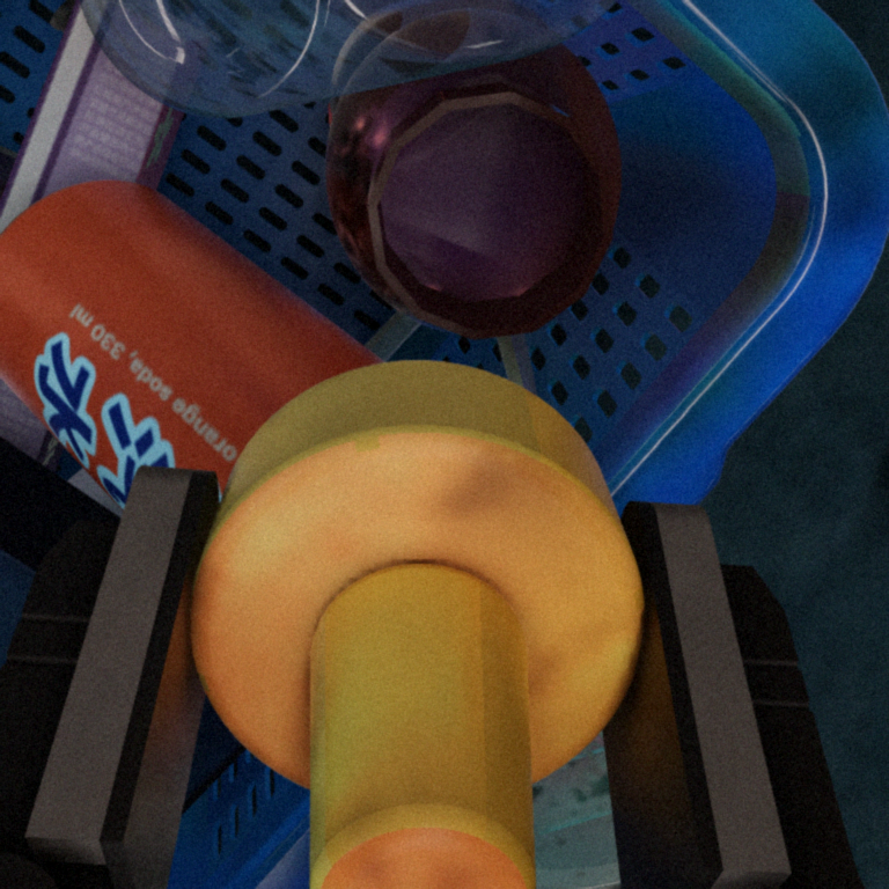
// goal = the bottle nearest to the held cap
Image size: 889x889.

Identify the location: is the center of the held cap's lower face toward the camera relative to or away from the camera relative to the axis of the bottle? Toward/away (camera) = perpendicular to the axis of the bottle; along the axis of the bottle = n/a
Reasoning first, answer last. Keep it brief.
Leading end at (417, 537), bottle at (492, 222)
Gap along the axis ≈ 51.3 mm
Pushed straight on, it lands at (411, 373)
Its miss has a component of 135.5 px away from the camera
Scale that way ≈ 6.65 px/mm
Offset = 135.5 / 6.65 = 20.4 mm
=> Away
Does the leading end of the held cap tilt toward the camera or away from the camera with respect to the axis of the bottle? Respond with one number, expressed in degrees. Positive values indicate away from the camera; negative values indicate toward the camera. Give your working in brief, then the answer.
Leading end at (417, 537)
30 mm back along its center line: (420, 726)
If it were straight, that would be at (423, 719)
The difference has a component of 5.9 px away from the camera
At about 10.31 px/mm, that's 5.9 / 10.31 = 0.6 mm
Its tail end leans asin(0.6 / 30) = 1° that way, so its leading end points toward the camera
=> -1
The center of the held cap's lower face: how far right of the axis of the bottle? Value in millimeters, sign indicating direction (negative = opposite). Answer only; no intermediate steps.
-15.4
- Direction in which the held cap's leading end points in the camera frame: [-0.03, -0.42, 0.91]
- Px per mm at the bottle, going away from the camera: 7.0
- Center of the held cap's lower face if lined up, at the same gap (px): (536, 329)
